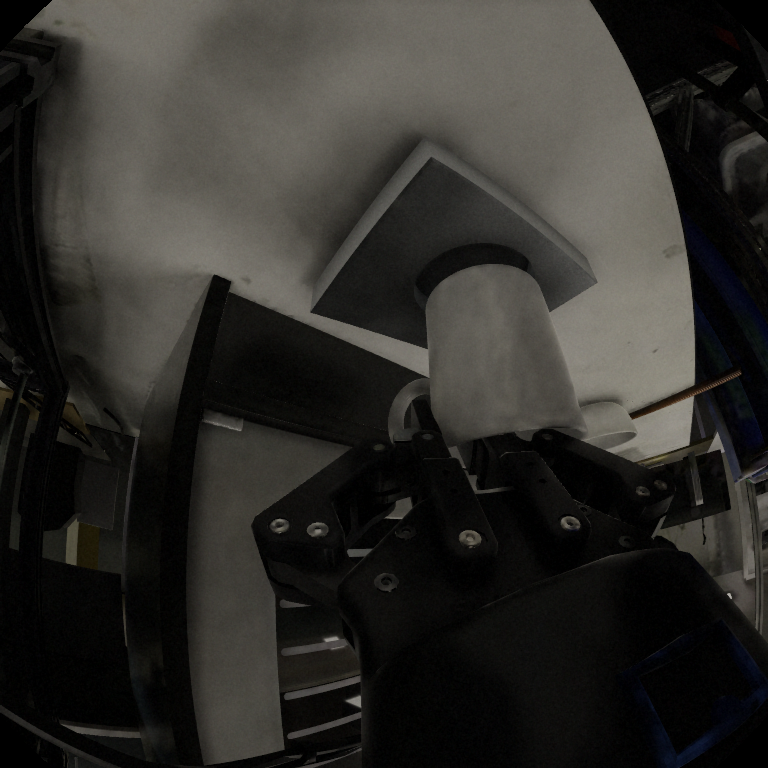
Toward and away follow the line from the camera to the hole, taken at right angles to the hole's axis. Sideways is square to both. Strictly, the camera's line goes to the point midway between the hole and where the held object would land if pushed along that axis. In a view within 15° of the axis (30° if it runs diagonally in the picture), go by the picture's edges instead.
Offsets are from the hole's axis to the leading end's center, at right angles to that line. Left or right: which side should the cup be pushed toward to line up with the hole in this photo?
left
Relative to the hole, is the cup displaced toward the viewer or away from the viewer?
Away from the viewer
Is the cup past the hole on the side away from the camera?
Yes
